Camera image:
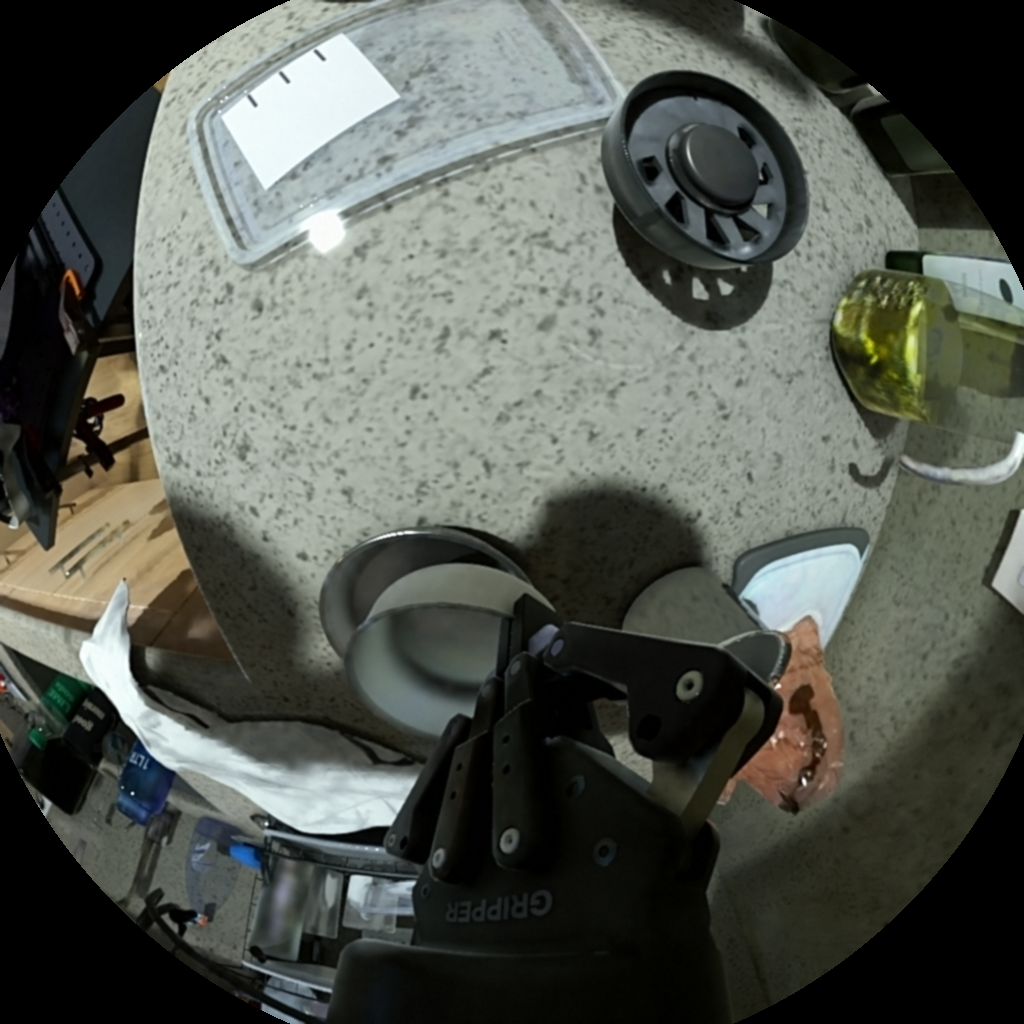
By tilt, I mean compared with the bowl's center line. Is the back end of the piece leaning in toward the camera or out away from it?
away
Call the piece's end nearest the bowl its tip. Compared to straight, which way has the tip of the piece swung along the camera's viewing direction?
Toward the camera
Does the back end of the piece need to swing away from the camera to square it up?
No
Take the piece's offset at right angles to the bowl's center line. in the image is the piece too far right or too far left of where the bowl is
too far right
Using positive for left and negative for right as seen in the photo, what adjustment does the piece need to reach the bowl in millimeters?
+22.4 mm
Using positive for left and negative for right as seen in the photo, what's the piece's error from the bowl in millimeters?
-22.4 mm
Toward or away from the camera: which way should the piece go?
Away from the camera
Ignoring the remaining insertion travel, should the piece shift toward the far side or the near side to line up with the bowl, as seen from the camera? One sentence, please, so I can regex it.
It should shift toward the far side.
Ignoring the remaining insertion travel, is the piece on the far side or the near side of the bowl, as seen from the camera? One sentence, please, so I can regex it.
It is on the near side.
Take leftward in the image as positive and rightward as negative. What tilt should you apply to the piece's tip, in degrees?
6.7°
